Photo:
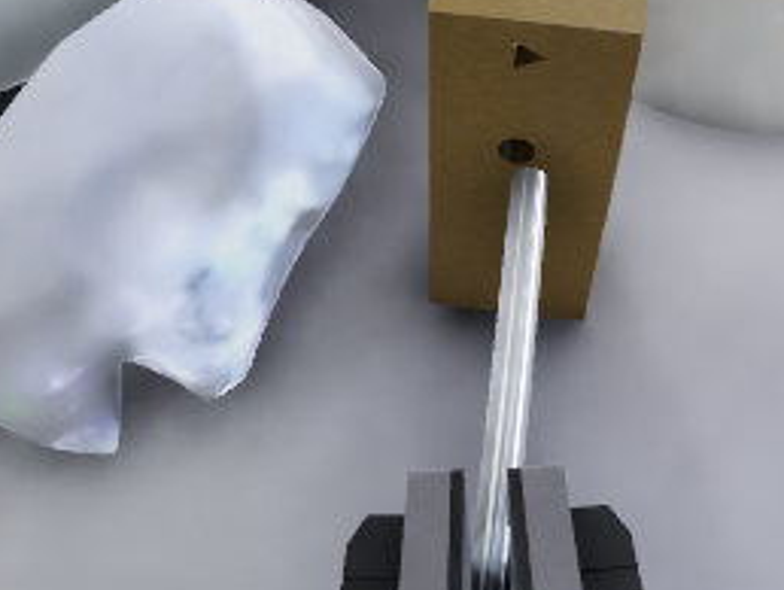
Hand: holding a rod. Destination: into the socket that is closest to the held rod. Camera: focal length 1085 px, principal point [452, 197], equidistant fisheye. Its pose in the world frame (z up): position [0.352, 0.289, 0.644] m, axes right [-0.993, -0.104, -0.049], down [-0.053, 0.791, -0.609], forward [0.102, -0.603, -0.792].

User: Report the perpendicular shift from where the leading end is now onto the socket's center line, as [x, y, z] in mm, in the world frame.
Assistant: [2.5, -0.1, 2.2]
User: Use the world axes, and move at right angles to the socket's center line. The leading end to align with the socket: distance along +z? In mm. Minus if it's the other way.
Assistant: 2.2
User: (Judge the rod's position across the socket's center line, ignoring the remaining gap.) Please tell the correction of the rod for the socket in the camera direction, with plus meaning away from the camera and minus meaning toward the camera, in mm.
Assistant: -2.0 mm
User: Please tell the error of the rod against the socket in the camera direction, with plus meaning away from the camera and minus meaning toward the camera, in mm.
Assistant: +2.0 mm
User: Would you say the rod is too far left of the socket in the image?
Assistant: No
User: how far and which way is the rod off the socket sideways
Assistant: 2.7 mm right
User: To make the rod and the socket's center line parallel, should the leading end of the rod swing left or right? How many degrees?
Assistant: right, 0.9°
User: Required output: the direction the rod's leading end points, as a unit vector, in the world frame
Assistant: [-0.01, -1.00, 0.00]
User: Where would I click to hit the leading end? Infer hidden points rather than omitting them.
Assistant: [529, 178]
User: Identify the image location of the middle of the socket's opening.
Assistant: [516, 151]
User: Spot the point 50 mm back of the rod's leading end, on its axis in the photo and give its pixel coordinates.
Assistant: [502, 464]
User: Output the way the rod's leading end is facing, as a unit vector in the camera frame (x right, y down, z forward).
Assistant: [0.11, -0.79, 0.60]
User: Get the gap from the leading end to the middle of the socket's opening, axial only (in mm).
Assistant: 3.9 mm
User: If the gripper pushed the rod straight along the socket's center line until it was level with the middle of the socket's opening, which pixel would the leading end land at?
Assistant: [532, 160]
